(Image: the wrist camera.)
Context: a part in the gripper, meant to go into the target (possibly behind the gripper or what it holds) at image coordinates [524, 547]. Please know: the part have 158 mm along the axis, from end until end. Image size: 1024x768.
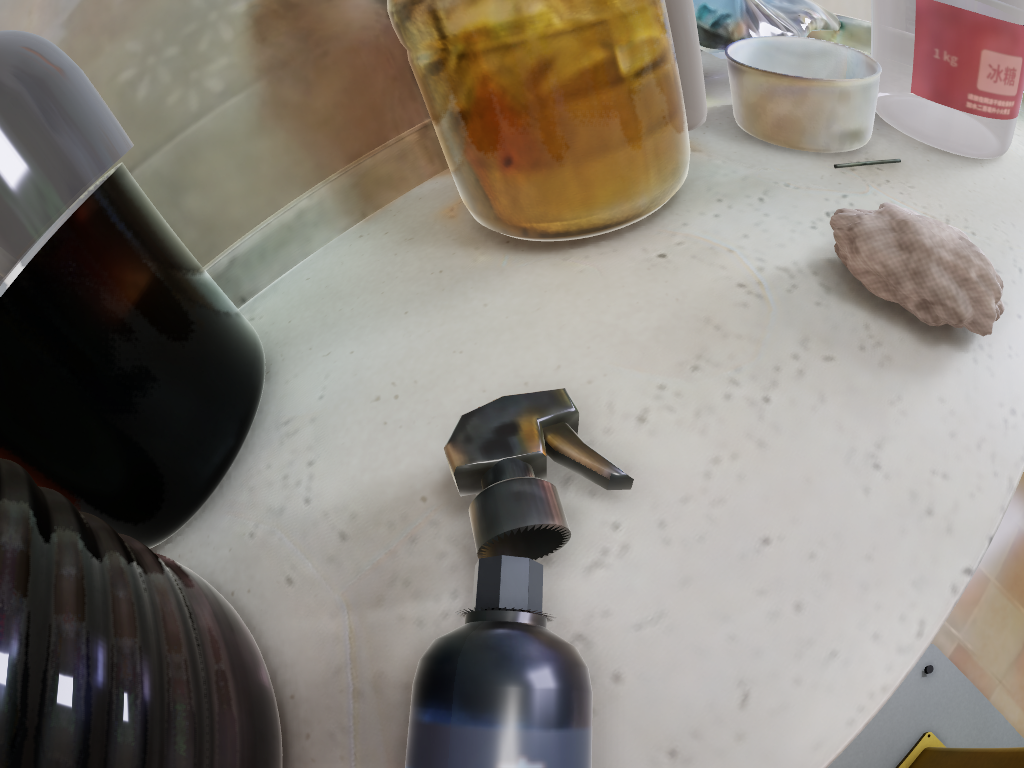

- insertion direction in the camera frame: [-0.21, -0.72, 0.66]
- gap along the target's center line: 5 mm
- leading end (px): [508, 565]
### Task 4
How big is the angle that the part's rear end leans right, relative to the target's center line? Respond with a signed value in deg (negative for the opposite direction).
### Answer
-15
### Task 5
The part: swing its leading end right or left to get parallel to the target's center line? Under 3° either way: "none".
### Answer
left
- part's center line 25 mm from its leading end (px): [504, 646]
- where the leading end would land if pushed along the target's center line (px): [505, 551]
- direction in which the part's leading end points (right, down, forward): [0.04, -0.78, 0.62]
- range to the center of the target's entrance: 15.3 cm
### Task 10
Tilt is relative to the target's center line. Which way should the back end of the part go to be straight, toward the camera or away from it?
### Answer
Toward the camera, by 3°.
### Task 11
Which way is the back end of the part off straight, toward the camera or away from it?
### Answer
Away from the camera, by 3°.
